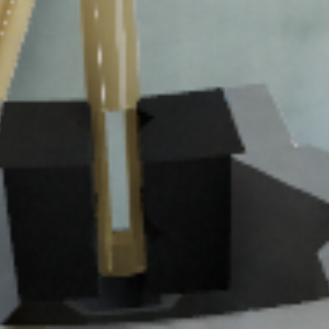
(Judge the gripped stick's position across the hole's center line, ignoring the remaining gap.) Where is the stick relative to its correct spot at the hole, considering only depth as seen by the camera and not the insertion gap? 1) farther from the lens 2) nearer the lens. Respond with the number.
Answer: 2
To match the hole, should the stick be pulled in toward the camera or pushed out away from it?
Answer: Pushed out
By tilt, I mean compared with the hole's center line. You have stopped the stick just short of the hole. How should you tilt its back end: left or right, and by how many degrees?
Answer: Right, 5°
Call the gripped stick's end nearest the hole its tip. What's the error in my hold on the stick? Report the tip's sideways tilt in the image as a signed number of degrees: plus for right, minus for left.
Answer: 5°
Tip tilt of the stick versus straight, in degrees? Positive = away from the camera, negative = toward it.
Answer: -4°
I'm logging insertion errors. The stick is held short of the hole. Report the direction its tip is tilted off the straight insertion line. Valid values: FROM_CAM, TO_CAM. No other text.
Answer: TO_CAM
